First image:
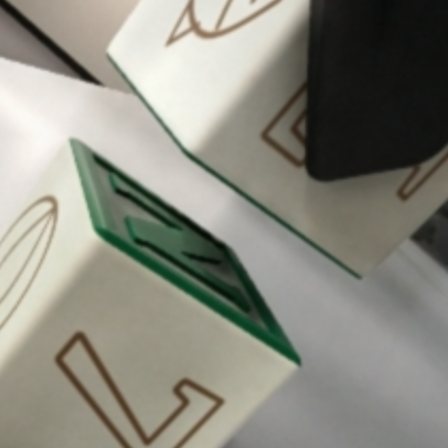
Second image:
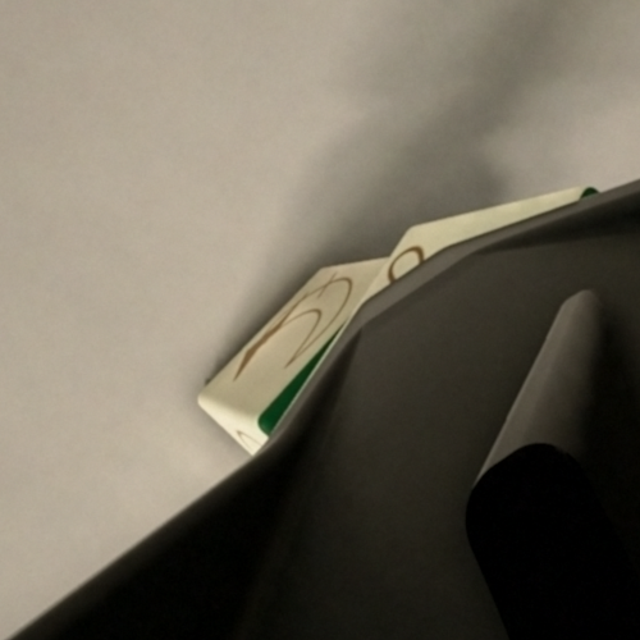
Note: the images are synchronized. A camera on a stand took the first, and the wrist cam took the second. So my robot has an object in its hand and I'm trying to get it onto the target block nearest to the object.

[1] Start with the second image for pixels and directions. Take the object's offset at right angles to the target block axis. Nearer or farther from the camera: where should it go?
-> farther
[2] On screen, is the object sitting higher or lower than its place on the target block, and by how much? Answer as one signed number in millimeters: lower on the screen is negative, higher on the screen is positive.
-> +2 mm
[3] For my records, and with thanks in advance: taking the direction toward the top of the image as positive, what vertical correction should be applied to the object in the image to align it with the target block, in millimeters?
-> -2 mm
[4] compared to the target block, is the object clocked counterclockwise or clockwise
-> counterclockwise
